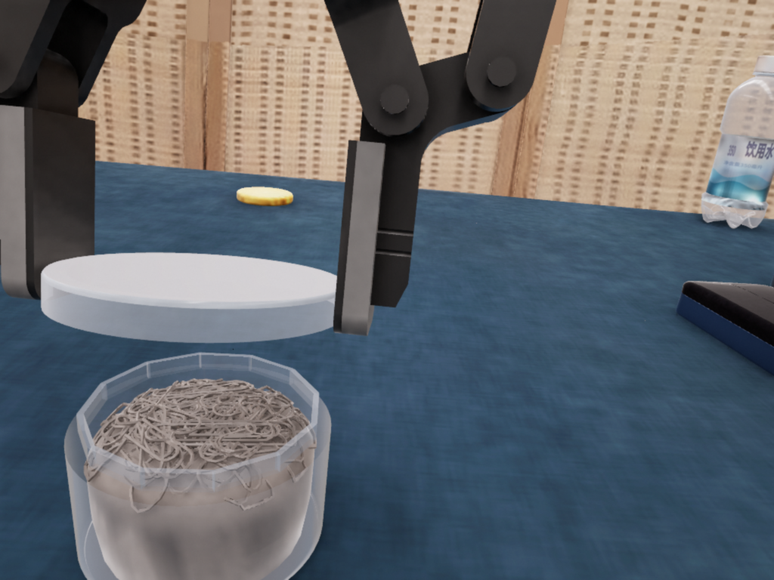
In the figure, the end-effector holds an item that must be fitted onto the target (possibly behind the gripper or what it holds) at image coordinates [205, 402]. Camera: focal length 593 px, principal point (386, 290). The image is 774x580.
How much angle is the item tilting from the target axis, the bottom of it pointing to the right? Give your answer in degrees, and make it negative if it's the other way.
-3
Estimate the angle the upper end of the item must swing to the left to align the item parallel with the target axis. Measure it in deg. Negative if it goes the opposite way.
3
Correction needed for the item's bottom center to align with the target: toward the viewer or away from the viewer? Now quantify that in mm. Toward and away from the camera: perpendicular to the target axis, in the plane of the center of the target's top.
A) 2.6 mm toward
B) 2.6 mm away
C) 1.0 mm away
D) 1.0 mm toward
B
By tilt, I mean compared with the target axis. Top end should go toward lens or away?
toward
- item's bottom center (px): (203, 304)
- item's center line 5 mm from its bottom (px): (204, 281)
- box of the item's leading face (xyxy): [41, 279, 342, 342]
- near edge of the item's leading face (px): (205, 342)
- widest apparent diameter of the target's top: 242 px
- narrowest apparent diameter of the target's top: 120 px
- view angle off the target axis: 59°
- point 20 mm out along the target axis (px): (204, 323)
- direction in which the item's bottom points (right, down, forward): [-0.09, 0.98, 0.17]
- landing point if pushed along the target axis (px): (204, 408)
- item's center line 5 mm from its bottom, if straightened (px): (203, 282)
